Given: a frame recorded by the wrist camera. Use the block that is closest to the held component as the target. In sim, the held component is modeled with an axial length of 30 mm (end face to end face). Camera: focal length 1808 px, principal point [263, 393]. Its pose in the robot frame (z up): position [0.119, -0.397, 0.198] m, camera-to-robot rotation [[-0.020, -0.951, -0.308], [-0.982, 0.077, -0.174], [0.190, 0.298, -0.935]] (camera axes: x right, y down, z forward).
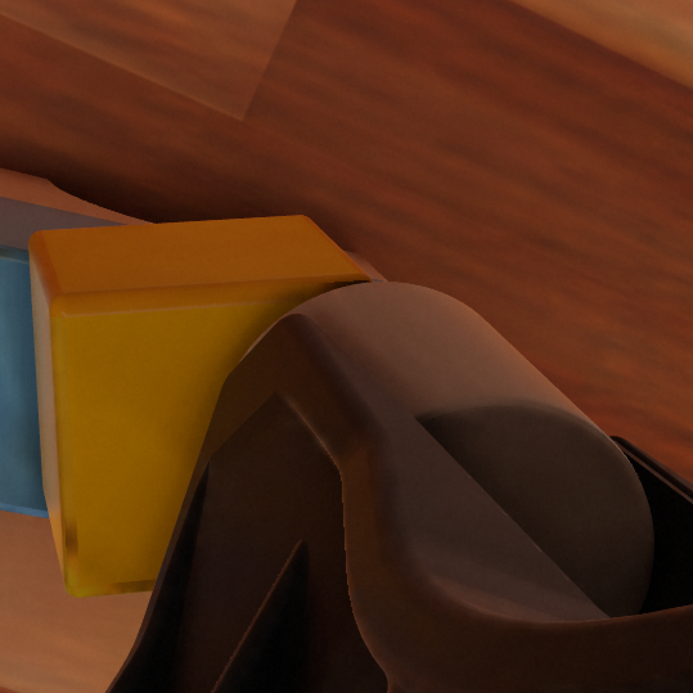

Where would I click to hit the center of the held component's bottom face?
[368, 432]
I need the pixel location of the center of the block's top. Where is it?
[221, 443]
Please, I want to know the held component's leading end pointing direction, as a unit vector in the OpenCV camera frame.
[-0.22, -0.35, 0.91]
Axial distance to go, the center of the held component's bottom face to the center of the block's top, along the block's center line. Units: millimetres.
4.3 mm
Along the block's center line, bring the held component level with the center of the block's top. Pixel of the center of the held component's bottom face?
[357, 418]
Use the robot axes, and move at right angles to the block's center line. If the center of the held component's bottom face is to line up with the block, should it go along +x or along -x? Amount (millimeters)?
-x, 1.4 mm
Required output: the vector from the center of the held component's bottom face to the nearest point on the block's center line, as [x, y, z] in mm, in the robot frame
[-1.4, 12.8, 0.0]
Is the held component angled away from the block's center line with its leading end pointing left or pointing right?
Left
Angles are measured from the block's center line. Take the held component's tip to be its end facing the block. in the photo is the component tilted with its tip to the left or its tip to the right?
left
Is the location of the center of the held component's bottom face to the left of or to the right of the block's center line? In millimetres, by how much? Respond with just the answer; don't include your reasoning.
Right, 12.8 mm
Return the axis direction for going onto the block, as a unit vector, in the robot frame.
[0.00, 0.00, -1.00]
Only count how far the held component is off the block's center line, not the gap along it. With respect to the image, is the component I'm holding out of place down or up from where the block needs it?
up
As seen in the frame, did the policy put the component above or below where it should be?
Above
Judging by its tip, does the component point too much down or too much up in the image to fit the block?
up
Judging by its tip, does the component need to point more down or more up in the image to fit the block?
down
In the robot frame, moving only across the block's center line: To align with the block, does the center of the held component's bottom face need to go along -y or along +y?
+y
